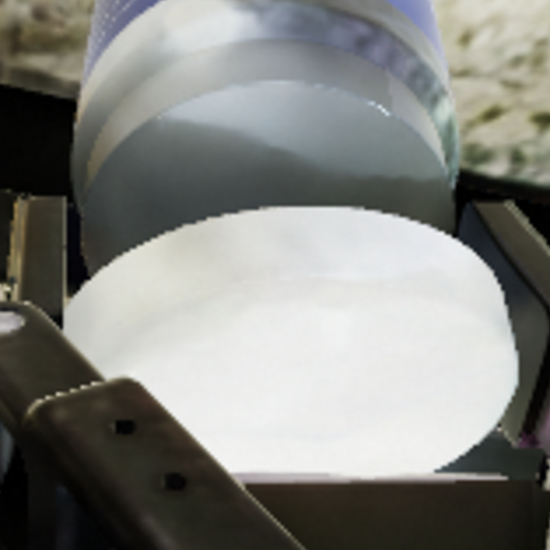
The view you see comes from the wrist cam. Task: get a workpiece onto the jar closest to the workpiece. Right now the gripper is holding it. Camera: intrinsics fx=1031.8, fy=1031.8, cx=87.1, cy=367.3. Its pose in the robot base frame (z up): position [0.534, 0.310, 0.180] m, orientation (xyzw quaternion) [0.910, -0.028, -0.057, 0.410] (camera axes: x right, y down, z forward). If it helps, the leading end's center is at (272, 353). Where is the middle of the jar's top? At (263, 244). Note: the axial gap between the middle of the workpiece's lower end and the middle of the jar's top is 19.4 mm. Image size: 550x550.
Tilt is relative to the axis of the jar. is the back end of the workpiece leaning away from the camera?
yes
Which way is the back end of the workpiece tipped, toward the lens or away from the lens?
Away from the lens
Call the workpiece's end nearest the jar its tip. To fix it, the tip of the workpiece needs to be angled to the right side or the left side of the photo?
It needs to be angled to the right side.
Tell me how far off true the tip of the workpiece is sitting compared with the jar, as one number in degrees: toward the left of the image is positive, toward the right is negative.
4°
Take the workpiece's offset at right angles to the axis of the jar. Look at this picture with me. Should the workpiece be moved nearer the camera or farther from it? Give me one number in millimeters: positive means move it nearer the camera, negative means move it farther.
+4.5 mm
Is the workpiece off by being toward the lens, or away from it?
Away from the lens, 4.5 mm.
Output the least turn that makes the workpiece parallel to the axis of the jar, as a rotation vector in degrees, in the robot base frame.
[-9, -4, 0]
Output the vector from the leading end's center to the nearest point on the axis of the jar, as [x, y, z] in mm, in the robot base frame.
[-0.9, 4.4, 0.0]
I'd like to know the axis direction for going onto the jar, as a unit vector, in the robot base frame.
[0.00, 0.00, -1.00]
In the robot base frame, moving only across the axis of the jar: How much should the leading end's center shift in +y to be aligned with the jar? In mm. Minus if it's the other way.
4.4
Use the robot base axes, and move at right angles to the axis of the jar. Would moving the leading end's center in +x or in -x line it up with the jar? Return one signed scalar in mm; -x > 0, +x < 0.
0.9
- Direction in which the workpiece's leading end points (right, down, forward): [-0.01, -0.84, 0.54]
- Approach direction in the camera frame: [0.08, -0.75, 0.66]
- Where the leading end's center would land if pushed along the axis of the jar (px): (267, 264)
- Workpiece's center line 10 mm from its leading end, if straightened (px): (274, 405)
